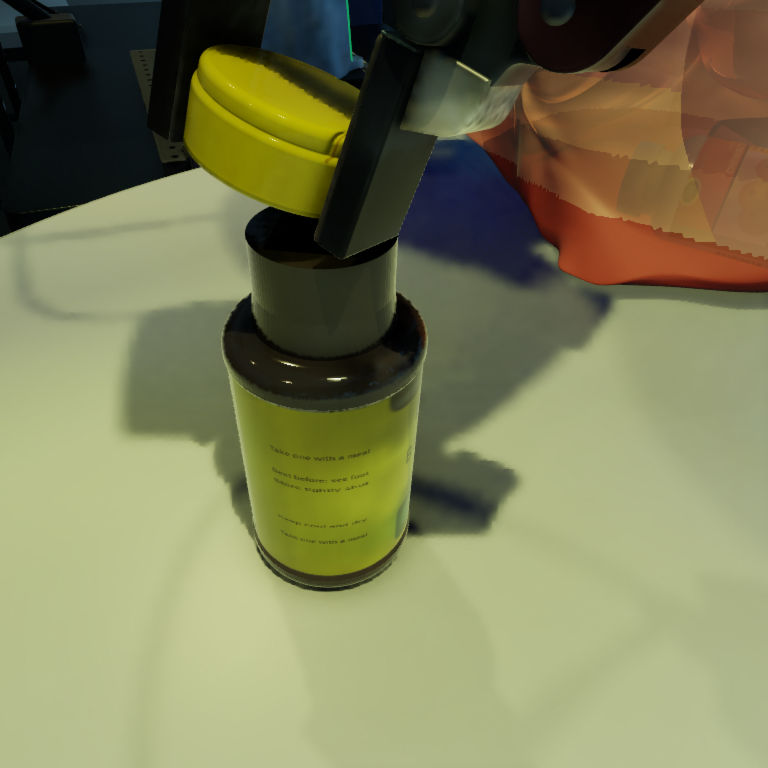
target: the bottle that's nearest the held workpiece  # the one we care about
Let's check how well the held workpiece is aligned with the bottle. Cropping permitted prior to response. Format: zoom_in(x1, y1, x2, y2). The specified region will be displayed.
zoom_in(100, 0, 530, 430)
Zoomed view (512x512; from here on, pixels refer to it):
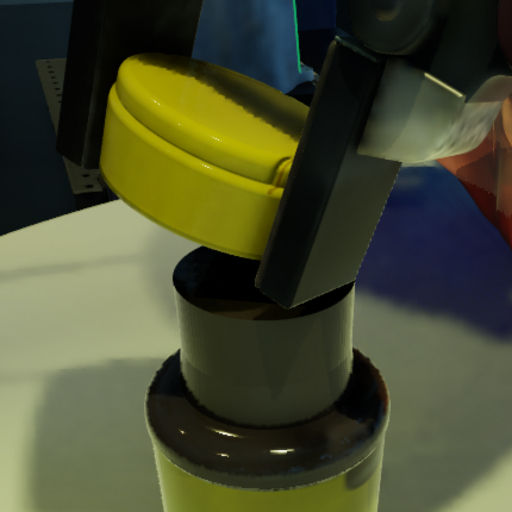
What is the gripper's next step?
Tilt the held workpiece's rear end 21° left, pivoting on its bottom. Shift the held workpiece 7.3 mm right and 4.1 mm toward the camera. Then guide it straight on.
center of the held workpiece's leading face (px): (218, 198)
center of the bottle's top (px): (264, 272)
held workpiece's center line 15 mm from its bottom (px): (244, 112)
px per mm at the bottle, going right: 5.5
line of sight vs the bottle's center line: 63°
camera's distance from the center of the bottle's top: 13.8 cm
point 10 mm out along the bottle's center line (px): (262, 219)
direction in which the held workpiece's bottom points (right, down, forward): [-0.37, 0.72, 0.59]
